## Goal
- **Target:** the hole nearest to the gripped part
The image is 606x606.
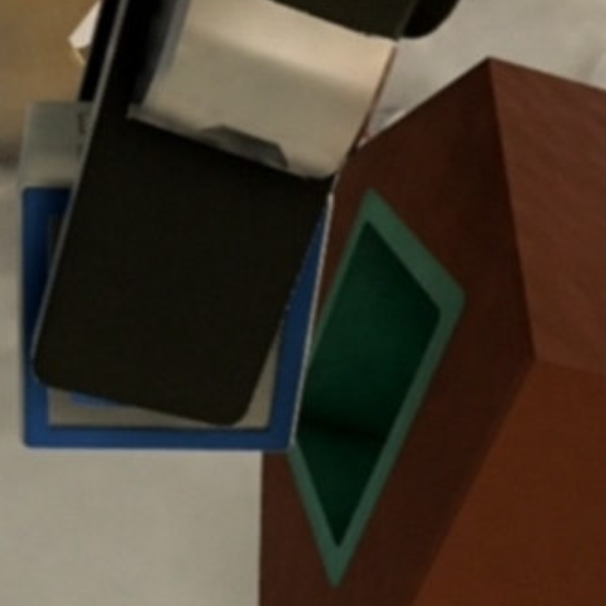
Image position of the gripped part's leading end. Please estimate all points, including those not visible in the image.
[286, 274]
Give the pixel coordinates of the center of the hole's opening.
[352, 375]
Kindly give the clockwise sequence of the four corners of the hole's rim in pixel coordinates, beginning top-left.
[366, 216], [443, 313], [337, 552], [289, 419]
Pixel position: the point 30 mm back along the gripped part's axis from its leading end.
[25, 267]
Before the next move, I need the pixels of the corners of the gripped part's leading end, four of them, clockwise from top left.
[279, 107], [337, 191], [293, 456], [251, 331]
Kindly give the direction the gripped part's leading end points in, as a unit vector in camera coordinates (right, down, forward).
[1.00, 0.01, 0.09]
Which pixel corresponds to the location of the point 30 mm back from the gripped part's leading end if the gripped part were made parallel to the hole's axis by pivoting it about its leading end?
[30, 214]
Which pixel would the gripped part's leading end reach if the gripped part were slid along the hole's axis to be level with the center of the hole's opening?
[382, 297]
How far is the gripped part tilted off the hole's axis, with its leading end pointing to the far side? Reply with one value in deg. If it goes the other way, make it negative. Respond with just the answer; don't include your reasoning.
-3
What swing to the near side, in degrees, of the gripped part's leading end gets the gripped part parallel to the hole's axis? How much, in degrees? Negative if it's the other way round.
-3
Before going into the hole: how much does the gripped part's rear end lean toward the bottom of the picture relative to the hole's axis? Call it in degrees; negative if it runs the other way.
11
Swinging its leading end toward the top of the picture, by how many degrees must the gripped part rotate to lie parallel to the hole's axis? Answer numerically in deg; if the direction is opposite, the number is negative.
-11
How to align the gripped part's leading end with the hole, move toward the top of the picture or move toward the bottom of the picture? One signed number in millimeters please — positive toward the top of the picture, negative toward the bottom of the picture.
-9.9
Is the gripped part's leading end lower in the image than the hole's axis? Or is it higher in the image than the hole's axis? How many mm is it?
Higher, 9.9 mm
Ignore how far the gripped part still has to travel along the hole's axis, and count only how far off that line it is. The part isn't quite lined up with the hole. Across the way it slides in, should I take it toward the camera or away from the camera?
away
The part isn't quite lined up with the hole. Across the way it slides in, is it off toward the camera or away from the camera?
toward
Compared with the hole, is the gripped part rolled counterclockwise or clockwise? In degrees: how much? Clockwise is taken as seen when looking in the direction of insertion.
Clockwise, 3 deg
